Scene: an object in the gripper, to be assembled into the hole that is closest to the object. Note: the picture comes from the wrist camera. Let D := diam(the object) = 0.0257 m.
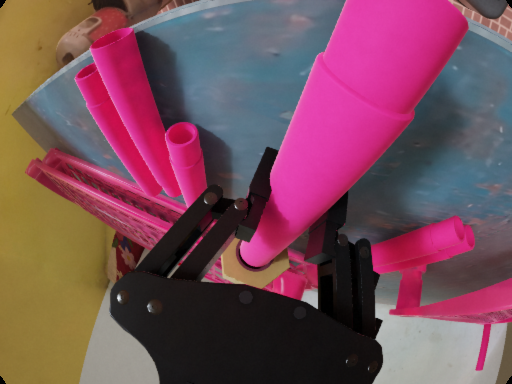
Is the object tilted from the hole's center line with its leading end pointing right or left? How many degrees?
0.8° left
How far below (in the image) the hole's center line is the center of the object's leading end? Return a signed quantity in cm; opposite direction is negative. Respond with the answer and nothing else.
-0.1
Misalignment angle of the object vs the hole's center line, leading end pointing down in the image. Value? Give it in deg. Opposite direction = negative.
3.9
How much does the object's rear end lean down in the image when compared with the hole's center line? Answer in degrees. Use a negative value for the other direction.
-3.9
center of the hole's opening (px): (255, 252)
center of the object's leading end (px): (256, 250)
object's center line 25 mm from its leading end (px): (263, 241)
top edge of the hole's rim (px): (255, 235)
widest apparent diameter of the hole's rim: 34 px
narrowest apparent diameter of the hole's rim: 33 px
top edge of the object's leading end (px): (256, 234)
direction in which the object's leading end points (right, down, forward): [-0.17, 0.49, 0.86]
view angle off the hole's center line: 13.2°
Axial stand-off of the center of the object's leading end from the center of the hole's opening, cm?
Unclear from nearly end-on: roughly 0 to 0.9 cm. A side view would help.
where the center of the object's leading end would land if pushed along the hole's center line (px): (255, 251)
